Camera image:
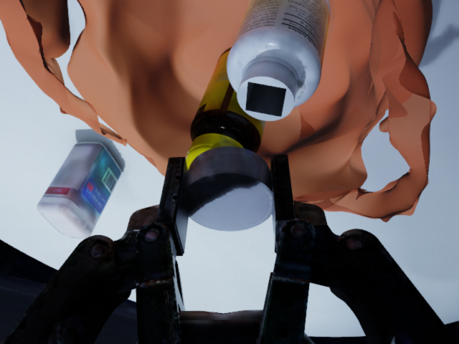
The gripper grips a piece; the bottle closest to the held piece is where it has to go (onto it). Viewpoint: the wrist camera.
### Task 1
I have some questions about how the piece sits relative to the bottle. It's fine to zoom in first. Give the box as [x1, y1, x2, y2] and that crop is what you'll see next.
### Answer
[70, 0, 340, 270]
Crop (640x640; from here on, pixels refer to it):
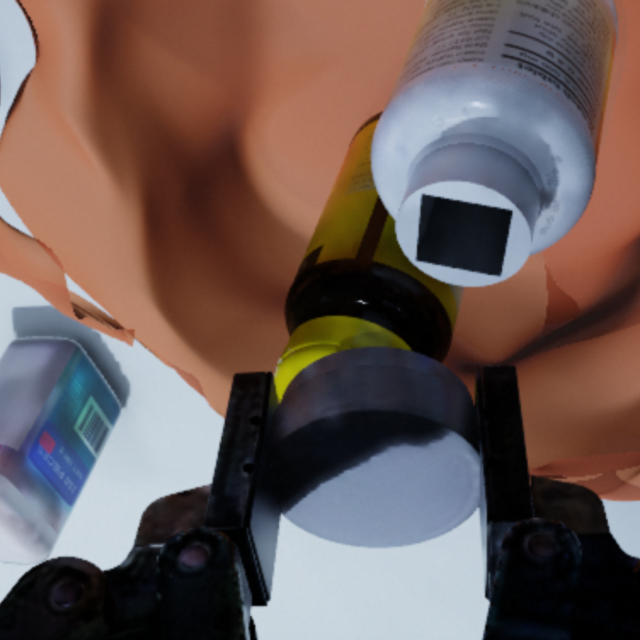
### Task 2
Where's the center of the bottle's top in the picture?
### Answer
[462, 236]
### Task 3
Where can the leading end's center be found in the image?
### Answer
[377, 416]
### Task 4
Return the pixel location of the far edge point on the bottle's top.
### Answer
[447, 283]
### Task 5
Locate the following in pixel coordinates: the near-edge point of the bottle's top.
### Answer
[478, 183]
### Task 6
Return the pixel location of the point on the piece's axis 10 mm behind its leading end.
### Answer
[376, 457]
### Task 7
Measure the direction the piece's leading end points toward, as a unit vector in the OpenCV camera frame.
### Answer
[0.02, -0.73, 0.68]
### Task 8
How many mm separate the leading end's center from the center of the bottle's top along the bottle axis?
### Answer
63.3 mm
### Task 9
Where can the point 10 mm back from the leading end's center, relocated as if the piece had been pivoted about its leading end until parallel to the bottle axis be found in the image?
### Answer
[364, 458]
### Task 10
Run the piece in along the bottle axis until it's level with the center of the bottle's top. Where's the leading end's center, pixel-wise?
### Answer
[442, 202]
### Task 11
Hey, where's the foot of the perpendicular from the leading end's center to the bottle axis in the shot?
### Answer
[403, 450]
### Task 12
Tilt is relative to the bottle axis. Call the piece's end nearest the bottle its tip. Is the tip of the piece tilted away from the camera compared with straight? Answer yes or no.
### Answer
yes
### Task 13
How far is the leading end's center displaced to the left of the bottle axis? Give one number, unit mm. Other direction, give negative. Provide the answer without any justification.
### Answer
+6.5
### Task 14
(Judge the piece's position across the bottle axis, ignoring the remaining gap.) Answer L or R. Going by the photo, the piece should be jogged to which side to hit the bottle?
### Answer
R
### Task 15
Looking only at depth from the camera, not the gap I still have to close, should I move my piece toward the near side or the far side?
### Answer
Toward the far side.
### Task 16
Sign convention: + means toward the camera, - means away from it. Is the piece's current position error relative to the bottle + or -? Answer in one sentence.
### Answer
The error is +.
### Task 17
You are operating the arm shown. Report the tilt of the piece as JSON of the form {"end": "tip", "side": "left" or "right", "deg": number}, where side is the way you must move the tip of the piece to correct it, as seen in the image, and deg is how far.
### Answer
{"end": "tip", "side": "right", "deg": 12}
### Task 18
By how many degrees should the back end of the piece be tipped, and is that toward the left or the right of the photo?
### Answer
12°, toward the left.
